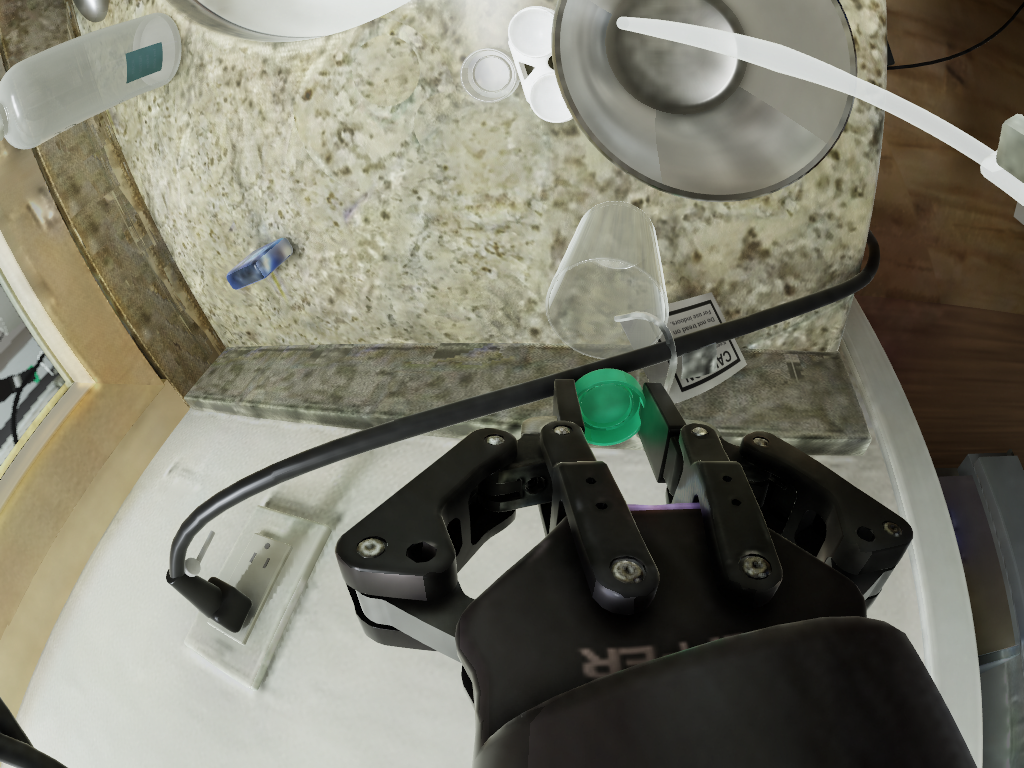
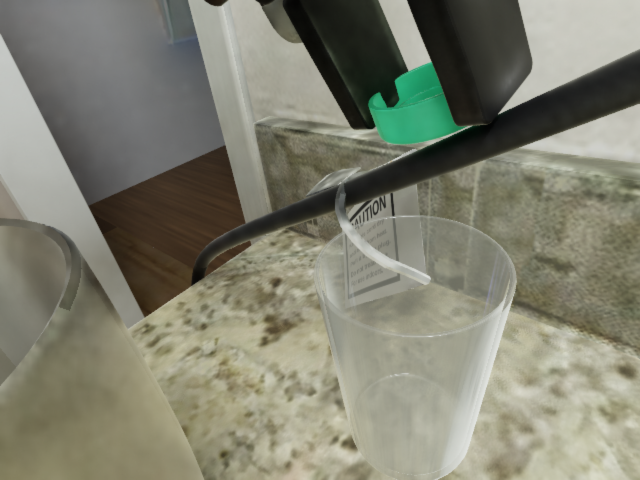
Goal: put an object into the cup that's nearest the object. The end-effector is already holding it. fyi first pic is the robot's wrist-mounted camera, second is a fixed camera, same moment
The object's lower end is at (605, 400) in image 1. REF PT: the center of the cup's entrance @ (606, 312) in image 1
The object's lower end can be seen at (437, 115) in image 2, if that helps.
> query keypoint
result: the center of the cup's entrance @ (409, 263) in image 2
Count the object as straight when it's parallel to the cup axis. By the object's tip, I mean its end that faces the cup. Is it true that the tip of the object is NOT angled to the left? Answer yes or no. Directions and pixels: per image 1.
no
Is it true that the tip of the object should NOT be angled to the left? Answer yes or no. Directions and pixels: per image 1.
yes
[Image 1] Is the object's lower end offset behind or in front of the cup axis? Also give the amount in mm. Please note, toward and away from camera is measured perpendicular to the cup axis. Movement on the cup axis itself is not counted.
behind, 16.3 mm
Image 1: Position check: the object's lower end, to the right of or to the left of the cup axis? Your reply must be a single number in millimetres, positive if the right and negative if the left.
4.4
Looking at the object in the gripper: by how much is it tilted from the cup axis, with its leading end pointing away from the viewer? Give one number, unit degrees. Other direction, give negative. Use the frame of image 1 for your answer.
13
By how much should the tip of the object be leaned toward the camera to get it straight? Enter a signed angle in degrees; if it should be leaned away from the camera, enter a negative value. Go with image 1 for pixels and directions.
13°
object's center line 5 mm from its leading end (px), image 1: (606, 408)
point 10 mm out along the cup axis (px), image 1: (604, 326)
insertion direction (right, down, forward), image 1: [0.24, -0.69, 0.68]
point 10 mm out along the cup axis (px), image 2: (409, 233)
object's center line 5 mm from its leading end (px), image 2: (432, 96)
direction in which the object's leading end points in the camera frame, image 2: [0.41, 0.77, 0.50]
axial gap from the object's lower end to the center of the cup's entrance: 35.2 mm
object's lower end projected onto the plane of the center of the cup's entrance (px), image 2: (431, 232)
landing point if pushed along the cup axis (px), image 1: (612, 344)
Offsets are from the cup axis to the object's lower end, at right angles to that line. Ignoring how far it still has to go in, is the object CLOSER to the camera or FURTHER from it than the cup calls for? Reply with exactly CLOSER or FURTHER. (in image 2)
FURTHER
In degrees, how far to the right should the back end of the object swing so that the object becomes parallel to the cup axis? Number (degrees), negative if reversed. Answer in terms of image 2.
17
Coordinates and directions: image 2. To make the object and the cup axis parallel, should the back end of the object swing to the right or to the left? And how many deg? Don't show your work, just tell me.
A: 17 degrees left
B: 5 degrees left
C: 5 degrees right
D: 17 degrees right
D
